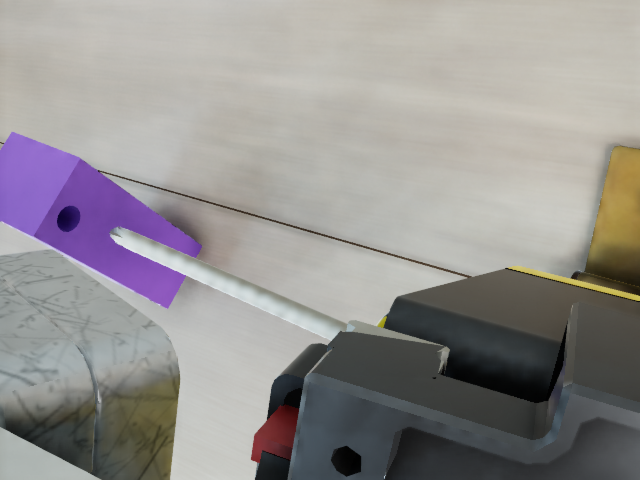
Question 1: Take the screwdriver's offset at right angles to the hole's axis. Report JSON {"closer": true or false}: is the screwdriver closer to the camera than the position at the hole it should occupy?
{"closer": false}
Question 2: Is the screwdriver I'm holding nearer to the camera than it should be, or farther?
It's farther than it should be.
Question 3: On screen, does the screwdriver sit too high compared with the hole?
Yes
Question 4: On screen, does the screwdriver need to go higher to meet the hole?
No
